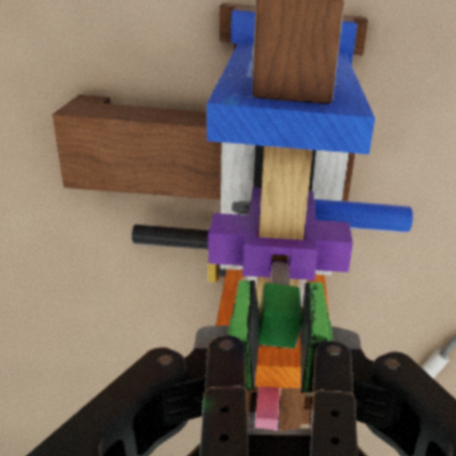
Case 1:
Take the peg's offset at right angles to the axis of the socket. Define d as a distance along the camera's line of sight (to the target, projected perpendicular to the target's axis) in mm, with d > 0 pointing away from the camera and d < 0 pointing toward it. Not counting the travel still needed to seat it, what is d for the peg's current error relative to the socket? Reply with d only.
-2.1
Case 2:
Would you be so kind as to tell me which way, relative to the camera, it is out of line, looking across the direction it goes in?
Toward the camera
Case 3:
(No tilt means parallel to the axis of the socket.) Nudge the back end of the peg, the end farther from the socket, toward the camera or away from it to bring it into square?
Away from it
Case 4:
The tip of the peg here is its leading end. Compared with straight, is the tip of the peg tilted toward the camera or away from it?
The tip is tilted 3.3° away from the camera.
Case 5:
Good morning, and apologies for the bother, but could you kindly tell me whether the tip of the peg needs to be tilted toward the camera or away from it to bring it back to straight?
Toward
